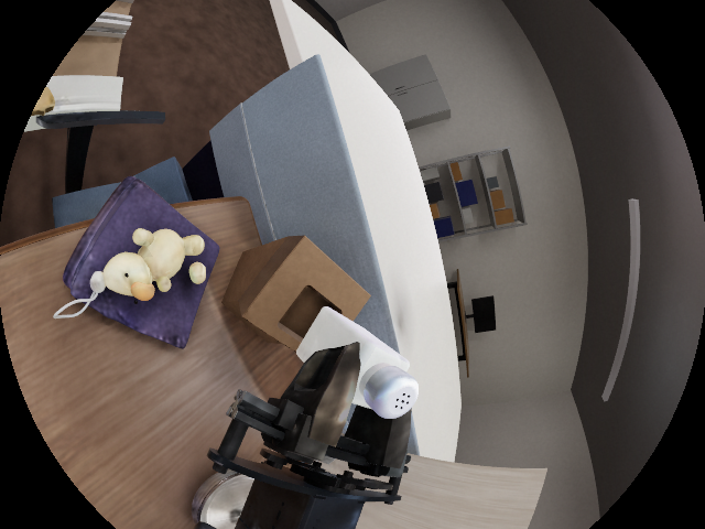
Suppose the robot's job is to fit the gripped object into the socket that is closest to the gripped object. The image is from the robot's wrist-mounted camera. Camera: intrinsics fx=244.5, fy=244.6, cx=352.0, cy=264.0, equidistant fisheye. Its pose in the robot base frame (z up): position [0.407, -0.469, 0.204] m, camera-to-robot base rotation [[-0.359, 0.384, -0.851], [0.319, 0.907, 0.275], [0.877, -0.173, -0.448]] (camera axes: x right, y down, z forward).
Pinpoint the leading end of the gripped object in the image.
(330, 340)

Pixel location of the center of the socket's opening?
(311, 318)

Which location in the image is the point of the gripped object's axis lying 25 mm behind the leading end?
(347, 355)

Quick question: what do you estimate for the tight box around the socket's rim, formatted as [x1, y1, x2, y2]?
[275, 283, 343, 351]

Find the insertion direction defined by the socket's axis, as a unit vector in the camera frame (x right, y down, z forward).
[-0.49, -0.09, 0.87]

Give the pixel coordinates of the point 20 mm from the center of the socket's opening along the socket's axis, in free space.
(321, 327)

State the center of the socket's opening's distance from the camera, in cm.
18.1 cm

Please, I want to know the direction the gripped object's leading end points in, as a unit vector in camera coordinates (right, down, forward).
[-0.44, -0.06, 0.90]

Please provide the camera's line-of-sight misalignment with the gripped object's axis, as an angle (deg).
29

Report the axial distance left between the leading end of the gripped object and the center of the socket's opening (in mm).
29

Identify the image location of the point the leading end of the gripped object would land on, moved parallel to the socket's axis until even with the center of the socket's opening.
(314, 326)

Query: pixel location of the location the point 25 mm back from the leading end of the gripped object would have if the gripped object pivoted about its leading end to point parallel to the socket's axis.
(349, 356)

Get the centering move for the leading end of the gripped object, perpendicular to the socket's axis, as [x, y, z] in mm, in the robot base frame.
[0.0, -6.7, 0.0]

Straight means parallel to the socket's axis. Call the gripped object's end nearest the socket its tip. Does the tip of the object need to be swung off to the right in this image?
No.

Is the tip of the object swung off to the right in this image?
Yes.

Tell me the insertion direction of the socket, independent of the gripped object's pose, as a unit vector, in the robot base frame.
[-0.60, 0.00, -0.80]

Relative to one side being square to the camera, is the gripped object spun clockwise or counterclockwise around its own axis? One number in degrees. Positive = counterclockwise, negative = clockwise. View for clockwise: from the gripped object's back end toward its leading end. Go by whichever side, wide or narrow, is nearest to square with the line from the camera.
+13

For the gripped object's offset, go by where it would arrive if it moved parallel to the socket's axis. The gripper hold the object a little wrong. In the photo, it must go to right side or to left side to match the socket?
Left side

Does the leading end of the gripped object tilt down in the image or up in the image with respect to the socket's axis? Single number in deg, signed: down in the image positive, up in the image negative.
+2

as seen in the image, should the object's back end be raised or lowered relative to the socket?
it should be lowered.

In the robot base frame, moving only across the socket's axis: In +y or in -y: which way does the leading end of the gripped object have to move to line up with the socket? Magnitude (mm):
7 mm -y

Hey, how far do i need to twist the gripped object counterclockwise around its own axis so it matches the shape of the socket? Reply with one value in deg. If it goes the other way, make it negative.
-6

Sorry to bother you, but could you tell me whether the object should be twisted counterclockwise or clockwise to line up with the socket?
Clockwise

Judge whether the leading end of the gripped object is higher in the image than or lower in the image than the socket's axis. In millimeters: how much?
6 mm lower

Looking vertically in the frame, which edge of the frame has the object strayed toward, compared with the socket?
The bottom edge

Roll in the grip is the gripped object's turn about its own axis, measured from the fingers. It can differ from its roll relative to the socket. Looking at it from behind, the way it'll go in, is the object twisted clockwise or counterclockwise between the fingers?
counterclockwise

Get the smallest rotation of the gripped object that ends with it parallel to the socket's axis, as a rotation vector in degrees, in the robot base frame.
[-2, -2, 2]
